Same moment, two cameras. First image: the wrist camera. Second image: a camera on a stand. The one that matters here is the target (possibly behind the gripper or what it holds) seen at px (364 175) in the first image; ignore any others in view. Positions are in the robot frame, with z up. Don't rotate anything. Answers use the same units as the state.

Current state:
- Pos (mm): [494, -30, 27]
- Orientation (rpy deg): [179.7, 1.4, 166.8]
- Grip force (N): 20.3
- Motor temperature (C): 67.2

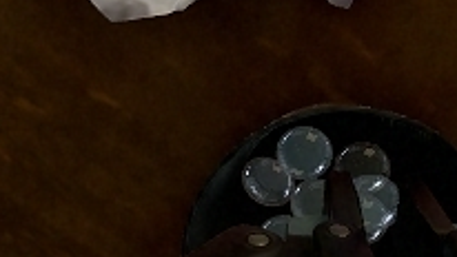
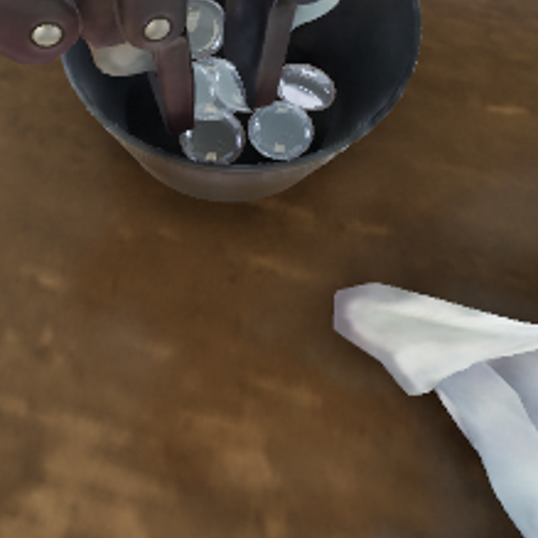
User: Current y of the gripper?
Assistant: -30 mm
